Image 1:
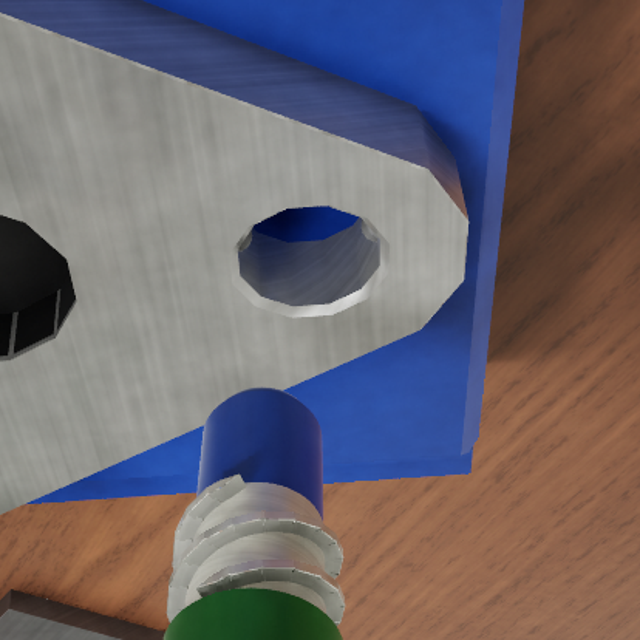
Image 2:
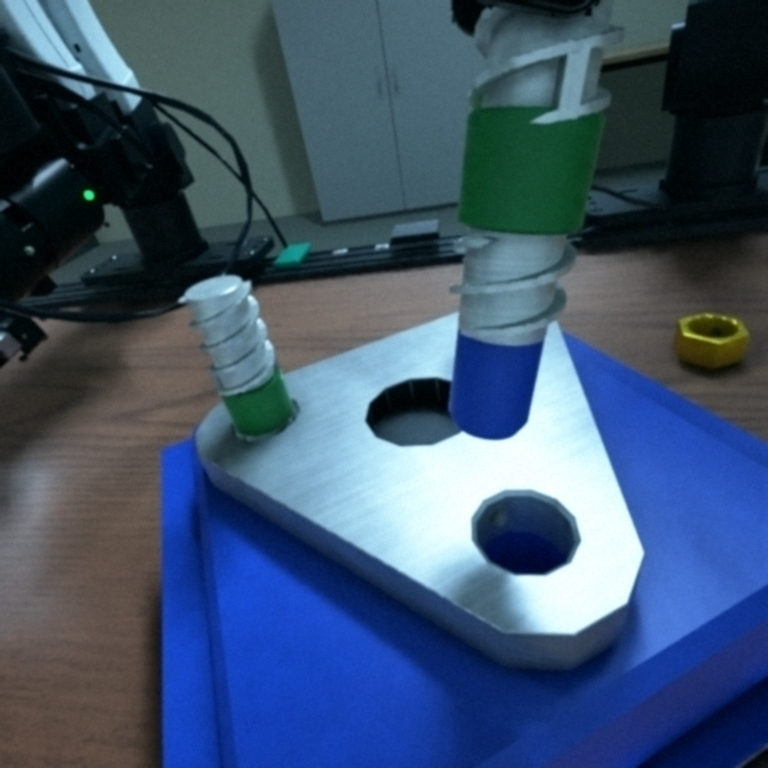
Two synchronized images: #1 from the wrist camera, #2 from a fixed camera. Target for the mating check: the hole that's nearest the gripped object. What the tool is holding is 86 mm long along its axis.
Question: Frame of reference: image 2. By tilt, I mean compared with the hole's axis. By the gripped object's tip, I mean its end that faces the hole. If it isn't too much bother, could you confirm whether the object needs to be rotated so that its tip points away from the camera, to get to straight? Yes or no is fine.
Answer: Yes
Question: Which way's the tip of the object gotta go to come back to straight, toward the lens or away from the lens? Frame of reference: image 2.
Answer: Away
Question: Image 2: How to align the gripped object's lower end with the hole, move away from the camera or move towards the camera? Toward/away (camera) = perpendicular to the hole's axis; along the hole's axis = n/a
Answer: towards
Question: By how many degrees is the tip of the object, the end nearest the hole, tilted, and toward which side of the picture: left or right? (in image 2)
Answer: 10° to the left
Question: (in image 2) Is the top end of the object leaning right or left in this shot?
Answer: Right.
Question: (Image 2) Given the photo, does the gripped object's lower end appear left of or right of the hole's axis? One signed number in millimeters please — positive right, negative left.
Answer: -7.1
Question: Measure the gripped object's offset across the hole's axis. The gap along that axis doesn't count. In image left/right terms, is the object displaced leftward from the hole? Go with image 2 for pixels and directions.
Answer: Yes
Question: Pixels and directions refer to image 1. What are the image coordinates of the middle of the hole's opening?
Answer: (310, 263)
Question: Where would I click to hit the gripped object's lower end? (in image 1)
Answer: (263, 423)
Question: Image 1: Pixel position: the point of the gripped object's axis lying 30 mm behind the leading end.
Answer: (256, 590)
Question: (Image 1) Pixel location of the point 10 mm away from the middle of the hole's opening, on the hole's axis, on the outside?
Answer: (314, 314)
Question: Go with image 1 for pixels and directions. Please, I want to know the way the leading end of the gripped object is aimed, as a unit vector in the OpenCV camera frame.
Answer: [0.02, -0.54, 0.84]
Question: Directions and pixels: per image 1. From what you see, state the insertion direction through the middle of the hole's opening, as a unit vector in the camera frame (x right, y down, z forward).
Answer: [-0.04, -0.72, 0.69]
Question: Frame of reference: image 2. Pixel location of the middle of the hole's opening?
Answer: (523, 528)
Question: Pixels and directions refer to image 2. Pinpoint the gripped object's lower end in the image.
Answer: (486, 424)
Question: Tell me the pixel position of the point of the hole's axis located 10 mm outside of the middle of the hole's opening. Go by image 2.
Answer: (523, 498)
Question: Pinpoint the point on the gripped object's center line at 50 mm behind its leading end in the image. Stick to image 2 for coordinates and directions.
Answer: (529, 149)
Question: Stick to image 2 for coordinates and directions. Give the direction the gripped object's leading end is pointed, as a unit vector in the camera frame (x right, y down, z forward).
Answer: [-0.04, 0.89, 0.45]
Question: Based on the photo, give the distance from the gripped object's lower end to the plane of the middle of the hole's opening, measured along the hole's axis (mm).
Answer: 26.2 mm
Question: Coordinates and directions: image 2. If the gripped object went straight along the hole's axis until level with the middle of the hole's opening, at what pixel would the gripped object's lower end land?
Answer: (491, 509)
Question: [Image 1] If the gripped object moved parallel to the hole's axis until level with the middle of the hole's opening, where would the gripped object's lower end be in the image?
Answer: (255, 281)
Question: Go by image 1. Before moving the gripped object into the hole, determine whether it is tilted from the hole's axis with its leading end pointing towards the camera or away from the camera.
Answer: away
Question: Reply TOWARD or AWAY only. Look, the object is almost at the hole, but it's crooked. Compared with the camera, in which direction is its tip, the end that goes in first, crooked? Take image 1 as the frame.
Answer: AWAY
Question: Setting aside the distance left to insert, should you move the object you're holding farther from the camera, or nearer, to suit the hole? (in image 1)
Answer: Nearer
